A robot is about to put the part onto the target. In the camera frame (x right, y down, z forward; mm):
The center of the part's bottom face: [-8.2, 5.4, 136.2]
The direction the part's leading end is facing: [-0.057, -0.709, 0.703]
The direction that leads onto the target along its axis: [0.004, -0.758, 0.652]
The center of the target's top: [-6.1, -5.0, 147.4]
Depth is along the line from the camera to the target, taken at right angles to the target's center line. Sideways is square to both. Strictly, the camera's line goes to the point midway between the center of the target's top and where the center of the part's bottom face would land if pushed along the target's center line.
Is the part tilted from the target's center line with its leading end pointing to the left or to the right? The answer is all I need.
Left

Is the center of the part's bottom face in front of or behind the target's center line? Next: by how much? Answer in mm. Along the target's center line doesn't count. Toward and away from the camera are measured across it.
In front, 1.6 mm

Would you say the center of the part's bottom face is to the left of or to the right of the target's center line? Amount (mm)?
Left, 2.1 mm

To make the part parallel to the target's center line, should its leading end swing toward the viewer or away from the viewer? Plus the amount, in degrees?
Toward, 4 deg
